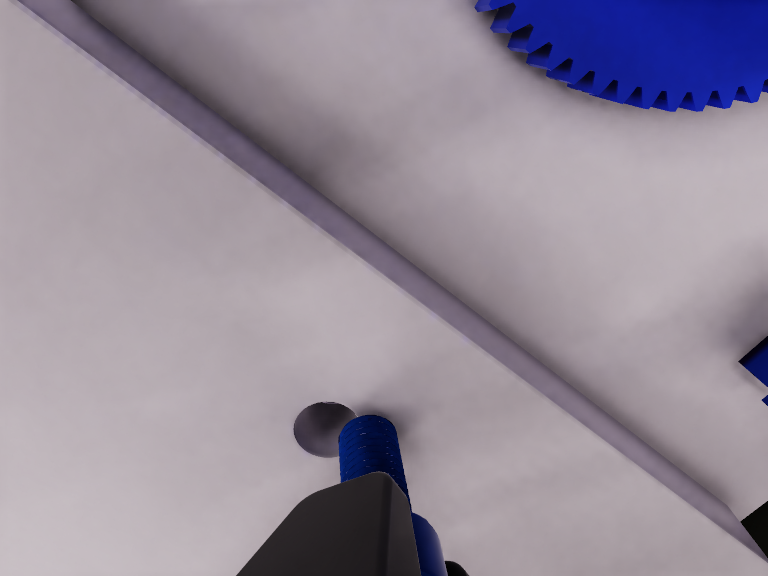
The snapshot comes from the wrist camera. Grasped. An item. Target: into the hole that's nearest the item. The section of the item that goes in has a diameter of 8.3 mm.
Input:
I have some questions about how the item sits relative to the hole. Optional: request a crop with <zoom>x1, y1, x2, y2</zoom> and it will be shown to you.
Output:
<zoom>270, 340, 490, 560</zoom>
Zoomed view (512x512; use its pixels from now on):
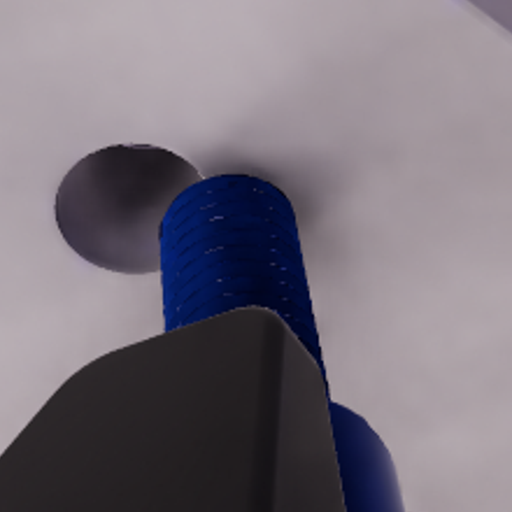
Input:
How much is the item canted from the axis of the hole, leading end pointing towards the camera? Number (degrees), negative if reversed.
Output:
0
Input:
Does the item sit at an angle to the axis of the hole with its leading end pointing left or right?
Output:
left
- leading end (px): (227, 225)
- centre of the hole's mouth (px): (134, 212)
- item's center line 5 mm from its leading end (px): (233, 280)
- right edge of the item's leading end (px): (297, 225)
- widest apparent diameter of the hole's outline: 153 px
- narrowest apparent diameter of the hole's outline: 125 px
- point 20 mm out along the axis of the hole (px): (109, 473)
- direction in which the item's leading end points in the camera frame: [-0.09, -0.39, 0.92]
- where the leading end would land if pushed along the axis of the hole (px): (227, 212)
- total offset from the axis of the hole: 0.56 cm
